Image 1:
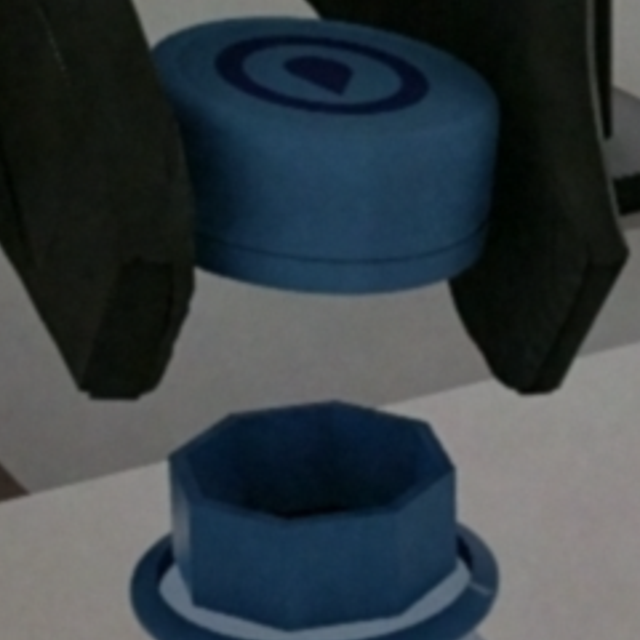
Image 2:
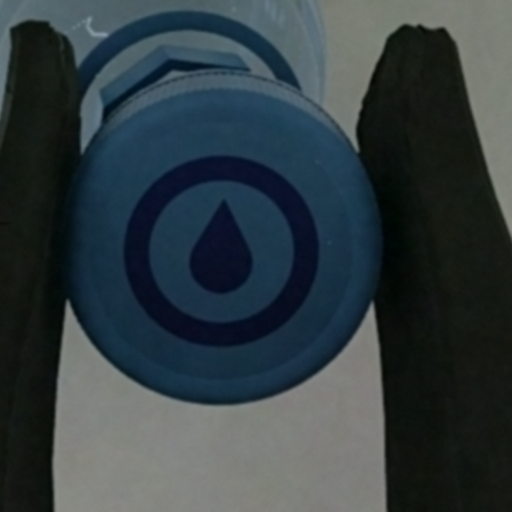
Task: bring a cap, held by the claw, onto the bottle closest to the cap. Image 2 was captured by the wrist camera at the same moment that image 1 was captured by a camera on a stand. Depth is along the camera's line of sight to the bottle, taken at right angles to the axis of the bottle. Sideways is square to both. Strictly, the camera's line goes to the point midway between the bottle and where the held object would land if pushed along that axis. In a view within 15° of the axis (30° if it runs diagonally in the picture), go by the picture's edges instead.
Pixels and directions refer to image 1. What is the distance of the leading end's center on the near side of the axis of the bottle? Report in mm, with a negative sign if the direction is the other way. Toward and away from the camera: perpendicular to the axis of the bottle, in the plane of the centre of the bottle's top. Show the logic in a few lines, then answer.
Image 1: leading end at x=303, y=218, bottle at x=312, y=461
Image 2: leading end at x=219, y=218, bottle at x=194, y=158
Let g be the gap along the axis, d the offset away from image 1's camera, and s the offset to the right in image 1
s ≈ 0.0 mm
In image 1 it looks 20.6 mm out along the axis: 0.9 g + 0.43 d = 20.6
In image 2 it looks -0.2 mm across the axis (right is positive): -0.69 d - 0.72 s = -0.2
Solving: g = 22.8 mm, d = 0.3 mm
Final answer: -0.3
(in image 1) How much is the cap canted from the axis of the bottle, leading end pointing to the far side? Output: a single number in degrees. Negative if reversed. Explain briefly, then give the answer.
If it were straight, the cap would be seen about 69° from end-on
It's seen about 67° from end-on
Its back end leans 69 - 67 = 2° to the near side, so its leading end points to the far side
Final answer: +2
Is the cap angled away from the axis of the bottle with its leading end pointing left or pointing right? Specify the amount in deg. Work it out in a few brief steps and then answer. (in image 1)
Leading end at x=303, y=218
10 mm back along its center line: x=317, y=110
If it were straight, that would be at x=299, y=108
The difference has a component of 17.4 px right
At about 11.85 px/mm, that's 17.4 / 11.85 = 1.5 mm
Its back end leans asin(1.5 / 10) = 9° that way, so its leading end points left
Final answer: Left, 9°
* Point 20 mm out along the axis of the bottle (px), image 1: x=305, y=249
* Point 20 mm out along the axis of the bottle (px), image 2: x=216, y=208
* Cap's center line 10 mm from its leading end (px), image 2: x=221, y=242
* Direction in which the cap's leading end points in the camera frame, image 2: [-0.03, -0.08, 1.00]
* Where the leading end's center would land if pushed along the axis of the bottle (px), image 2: x=193, y=160
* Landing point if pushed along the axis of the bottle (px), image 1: x=311, y=460
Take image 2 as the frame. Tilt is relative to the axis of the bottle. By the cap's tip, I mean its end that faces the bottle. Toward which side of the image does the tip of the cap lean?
Right
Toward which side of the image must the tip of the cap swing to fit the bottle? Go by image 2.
Left
